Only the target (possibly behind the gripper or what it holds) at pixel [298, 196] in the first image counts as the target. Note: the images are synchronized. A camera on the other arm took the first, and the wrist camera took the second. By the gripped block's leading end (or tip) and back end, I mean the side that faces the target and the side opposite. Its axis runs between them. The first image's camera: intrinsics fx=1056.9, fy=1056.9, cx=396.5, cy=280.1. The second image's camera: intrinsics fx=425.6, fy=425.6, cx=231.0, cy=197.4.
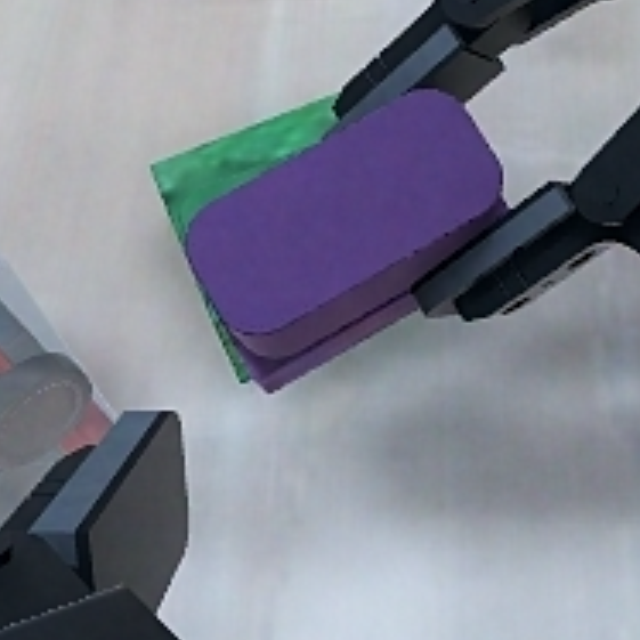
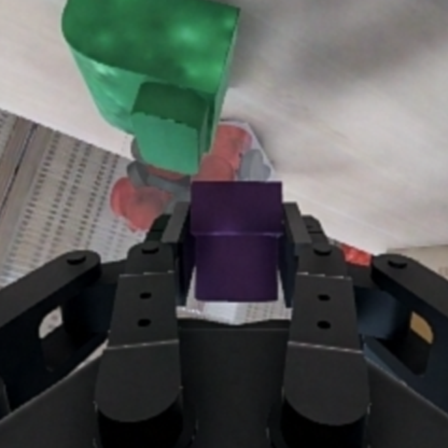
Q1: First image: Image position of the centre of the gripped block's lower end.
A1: (360, 265)

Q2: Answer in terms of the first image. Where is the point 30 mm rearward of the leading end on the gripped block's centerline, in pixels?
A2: (348, 223)

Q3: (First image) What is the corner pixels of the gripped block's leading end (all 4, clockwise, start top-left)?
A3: (203, 278), (447, 142), (518, 252), (267, 396)

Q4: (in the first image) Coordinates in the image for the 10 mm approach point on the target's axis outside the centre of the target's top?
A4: (292, 173)

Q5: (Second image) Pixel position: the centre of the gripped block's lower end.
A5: (236, 197)

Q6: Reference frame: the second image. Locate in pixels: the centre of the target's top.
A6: (167, 148)

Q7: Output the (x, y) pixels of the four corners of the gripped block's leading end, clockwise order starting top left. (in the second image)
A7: (190, 180), (283, 181), (268, 208), (204, 208)

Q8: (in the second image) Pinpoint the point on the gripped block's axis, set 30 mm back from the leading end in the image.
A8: (236, 272)

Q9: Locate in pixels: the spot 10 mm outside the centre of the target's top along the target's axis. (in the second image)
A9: (161, 170)

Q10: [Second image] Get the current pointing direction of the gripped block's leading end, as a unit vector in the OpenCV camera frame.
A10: [0.01, -0.99, 0.17]

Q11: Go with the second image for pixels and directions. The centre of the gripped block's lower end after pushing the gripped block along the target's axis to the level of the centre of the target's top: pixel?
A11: (244, 165)

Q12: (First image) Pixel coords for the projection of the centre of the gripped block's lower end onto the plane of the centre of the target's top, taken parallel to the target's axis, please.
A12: (365, 296)

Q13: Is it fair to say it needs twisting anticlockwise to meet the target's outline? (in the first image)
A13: No

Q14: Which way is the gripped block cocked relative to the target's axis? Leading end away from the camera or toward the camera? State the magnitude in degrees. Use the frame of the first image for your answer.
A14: away, 14.2°

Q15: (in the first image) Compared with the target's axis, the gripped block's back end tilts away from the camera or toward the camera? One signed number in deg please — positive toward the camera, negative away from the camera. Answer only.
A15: 14.2

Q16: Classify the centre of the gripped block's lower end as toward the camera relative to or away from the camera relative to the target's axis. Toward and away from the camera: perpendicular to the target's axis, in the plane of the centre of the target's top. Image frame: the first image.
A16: toward

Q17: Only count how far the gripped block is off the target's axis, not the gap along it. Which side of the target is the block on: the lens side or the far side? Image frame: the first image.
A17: the lens side

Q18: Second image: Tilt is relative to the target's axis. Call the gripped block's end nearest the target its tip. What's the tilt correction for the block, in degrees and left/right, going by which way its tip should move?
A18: 13.6° right
